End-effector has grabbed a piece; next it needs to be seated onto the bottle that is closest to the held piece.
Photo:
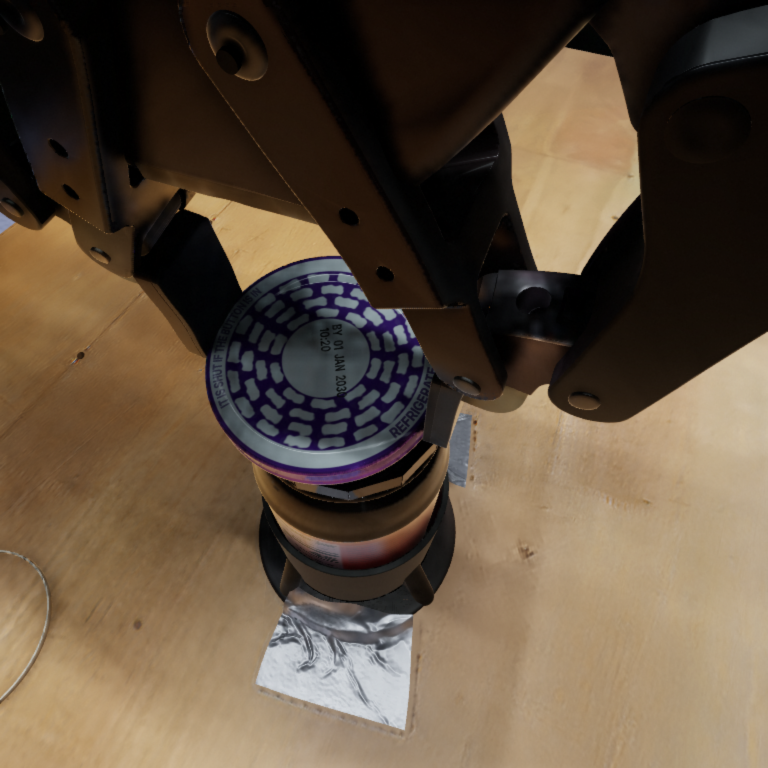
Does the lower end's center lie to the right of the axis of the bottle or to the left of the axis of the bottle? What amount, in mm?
4.5 mm left
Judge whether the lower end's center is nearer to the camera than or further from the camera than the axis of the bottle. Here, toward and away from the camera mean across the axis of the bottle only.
further
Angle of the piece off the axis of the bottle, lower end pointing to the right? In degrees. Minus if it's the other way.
+6
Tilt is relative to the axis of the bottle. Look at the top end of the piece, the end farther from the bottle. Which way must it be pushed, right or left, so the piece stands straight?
Right
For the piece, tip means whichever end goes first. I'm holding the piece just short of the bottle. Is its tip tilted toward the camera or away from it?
Away from the camera.
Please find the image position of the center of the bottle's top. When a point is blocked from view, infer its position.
(348, 396)
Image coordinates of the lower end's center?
(329, 367)
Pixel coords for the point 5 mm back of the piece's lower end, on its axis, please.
(326, 360)
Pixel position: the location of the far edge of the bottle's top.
(339, 321)
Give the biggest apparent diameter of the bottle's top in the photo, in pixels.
195
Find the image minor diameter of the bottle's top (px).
168
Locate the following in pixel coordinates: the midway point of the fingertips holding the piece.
(330, 376)
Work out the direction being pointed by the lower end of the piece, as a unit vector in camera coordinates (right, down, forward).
[0.06, 0.39, 0.92]
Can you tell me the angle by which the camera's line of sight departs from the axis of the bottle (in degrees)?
31
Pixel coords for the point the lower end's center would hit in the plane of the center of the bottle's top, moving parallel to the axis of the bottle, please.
(333, 391)
